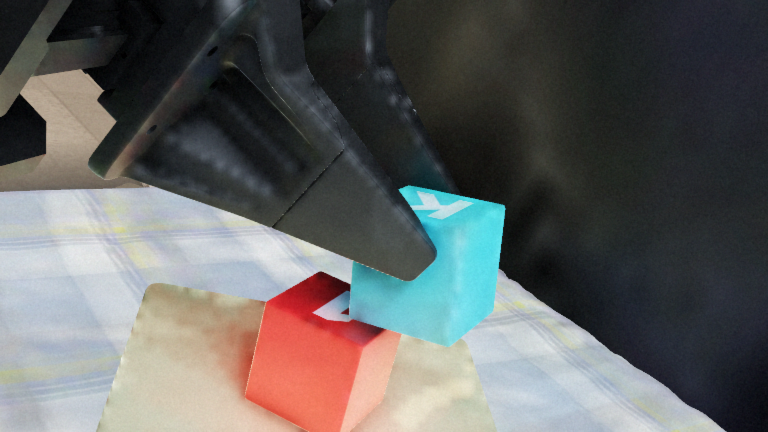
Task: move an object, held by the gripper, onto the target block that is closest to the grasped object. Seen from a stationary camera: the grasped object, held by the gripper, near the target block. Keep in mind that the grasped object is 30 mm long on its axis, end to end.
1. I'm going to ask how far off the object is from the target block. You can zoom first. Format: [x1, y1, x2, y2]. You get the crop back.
[240, 2, 670, 432]
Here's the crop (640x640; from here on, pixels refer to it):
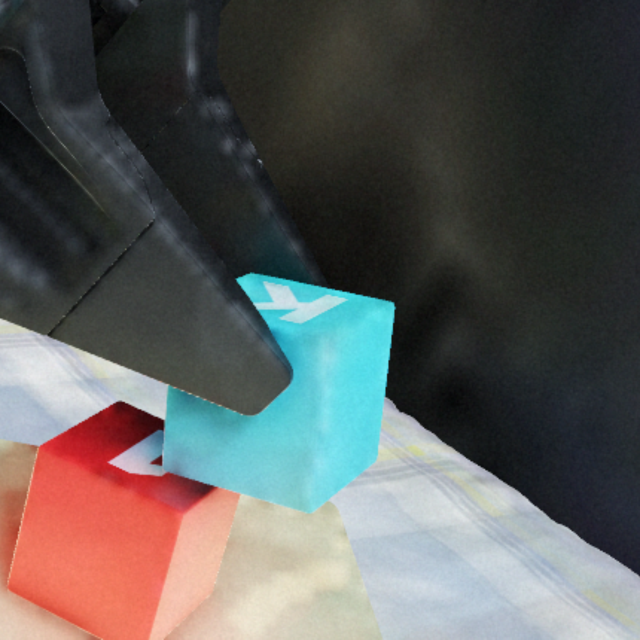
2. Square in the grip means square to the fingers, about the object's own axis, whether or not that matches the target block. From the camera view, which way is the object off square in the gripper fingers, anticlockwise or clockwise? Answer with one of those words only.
clockwise
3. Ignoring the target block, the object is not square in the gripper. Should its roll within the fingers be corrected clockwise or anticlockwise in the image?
Anticlockwise
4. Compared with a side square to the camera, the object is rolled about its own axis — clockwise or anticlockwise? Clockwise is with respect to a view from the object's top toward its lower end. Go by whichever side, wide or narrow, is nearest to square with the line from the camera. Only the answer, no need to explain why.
Clockwise
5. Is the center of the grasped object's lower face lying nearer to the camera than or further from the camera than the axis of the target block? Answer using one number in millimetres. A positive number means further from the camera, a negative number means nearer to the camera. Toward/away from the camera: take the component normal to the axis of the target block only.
-0.7
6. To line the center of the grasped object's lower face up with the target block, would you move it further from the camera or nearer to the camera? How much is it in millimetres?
0.7 mm further
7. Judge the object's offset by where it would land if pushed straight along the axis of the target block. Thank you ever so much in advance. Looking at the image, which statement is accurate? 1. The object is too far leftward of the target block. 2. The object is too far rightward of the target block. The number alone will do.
2
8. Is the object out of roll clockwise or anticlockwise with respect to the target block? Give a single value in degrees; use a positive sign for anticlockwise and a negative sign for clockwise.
-4
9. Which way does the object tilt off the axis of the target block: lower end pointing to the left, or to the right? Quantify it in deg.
10° right
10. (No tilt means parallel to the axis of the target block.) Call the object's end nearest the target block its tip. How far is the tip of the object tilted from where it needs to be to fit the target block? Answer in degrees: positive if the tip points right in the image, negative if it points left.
+10°
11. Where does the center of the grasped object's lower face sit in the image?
[271, 466]
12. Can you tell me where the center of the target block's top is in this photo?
[148, 451]
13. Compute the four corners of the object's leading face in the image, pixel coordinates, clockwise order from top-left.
[159, 471], [238, 424], [378, 462], [311, 517]
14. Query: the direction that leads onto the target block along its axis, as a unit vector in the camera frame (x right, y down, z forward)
[-0.24, 0.90, 0.35]
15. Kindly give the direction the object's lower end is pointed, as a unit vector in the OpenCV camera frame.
[-0.07, 0.95, 0.29]
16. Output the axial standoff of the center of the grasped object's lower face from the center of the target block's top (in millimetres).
4.0
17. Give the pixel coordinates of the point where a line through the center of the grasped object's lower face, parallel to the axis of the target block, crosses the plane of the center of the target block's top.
[265, 486]
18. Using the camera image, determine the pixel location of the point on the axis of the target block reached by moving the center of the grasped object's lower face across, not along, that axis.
[153, 431]
